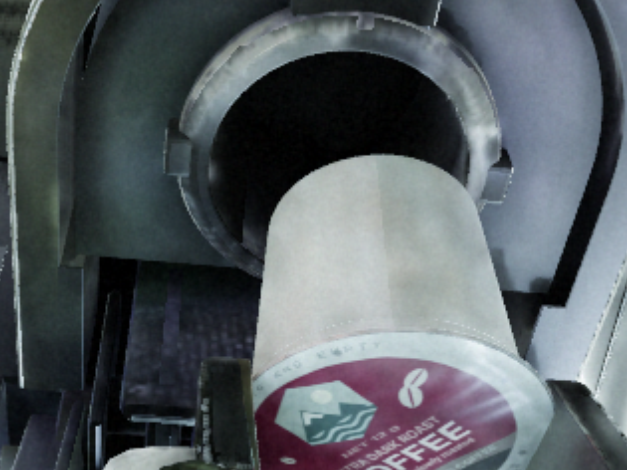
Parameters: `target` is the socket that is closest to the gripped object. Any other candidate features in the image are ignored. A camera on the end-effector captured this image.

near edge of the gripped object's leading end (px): (362, 152)
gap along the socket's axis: 6 mm
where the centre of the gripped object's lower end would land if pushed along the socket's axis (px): (369, 215)
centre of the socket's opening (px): (338, 174)
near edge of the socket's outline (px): (321, 53)
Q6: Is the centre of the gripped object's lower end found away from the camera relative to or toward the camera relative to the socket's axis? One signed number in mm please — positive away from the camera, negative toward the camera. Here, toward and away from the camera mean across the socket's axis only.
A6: 10
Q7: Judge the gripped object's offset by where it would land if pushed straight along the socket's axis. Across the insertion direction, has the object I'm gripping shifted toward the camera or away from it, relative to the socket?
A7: It has shifted away from the camera.
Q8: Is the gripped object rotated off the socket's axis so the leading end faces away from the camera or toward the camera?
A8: toward
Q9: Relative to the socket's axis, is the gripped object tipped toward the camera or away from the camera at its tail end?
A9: away
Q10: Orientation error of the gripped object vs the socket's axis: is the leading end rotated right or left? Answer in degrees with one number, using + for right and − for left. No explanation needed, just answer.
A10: 2.4
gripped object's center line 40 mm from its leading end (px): (386, 413)
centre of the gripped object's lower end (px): (372, 233)
